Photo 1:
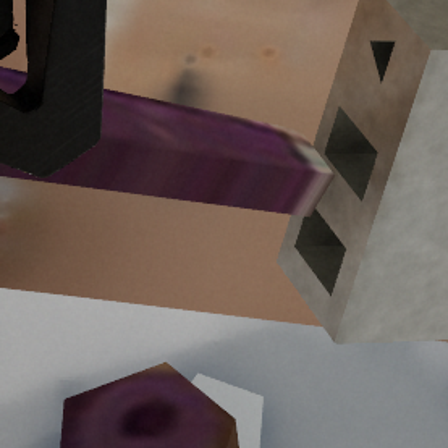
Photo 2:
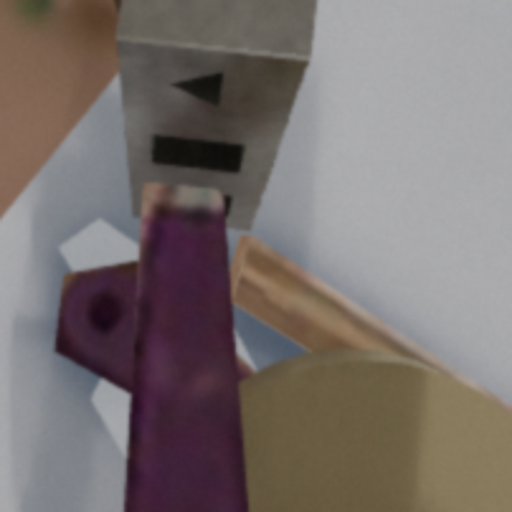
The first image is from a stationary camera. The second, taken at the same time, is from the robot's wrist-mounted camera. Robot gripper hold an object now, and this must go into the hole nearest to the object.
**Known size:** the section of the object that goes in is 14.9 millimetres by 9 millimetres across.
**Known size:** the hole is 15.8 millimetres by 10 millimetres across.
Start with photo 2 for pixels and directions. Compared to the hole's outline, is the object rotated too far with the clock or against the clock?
with
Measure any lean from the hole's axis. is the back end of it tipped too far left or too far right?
right
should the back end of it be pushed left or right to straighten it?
left
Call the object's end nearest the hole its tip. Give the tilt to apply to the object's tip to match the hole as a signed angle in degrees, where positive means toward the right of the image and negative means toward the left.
+7°
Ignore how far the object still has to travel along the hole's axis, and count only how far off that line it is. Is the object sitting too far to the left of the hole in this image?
Yes
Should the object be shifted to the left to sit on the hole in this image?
No
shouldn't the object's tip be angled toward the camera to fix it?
yes
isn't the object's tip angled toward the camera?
no
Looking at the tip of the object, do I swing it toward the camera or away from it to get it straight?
Toward
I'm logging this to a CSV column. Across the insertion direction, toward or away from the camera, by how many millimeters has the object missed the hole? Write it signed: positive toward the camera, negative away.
-5.3
